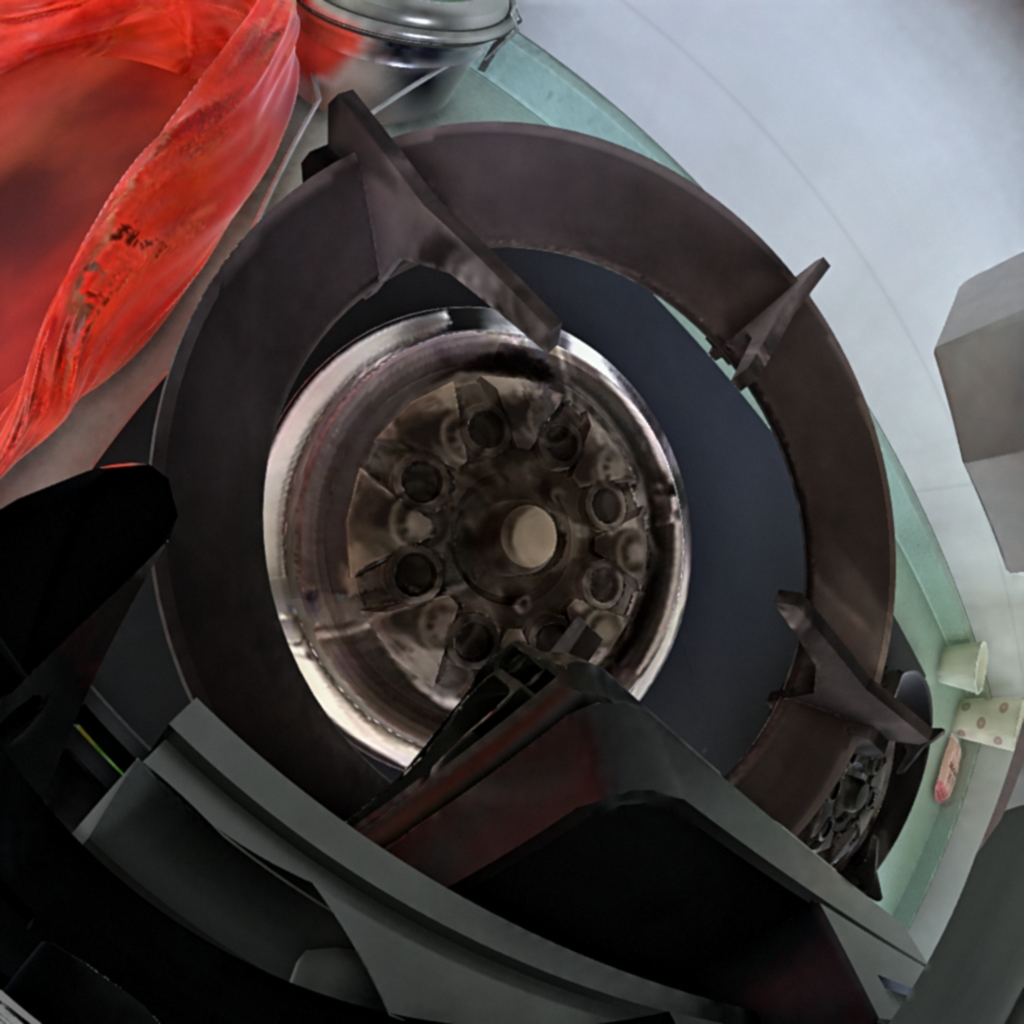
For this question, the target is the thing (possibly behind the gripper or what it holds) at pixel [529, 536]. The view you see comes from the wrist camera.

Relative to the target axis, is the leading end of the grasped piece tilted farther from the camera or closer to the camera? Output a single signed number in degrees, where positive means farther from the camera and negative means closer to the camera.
1

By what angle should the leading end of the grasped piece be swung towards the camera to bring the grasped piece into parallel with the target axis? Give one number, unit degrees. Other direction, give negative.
1

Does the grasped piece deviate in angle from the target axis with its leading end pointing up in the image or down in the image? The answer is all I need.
down

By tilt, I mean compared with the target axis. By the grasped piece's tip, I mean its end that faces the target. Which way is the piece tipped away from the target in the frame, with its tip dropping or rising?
dropping

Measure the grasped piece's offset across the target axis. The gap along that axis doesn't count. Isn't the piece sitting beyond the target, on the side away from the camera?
No

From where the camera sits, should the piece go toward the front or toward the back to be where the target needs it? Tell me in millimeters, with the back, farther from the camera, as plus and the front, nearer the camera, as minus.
+3.4 mm

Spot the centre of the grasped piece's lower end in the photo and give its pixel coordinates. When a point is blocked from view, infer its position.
(595, 518)

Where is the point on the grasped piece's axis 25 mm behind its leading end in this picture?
(640, 498)

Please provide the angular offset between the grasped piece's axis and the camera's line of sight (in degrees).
35

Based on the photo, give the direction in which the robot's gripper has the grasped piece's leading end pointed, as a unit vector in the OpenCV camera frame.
[-0.38, 0.24, 0.89]

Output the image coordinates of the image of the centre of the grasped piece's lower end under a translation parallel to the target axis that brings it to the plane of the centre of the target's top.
(521, 529)

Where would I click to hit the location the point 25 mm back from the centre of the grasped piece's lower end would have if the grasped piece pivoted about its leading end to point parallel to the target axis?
(644, 511)
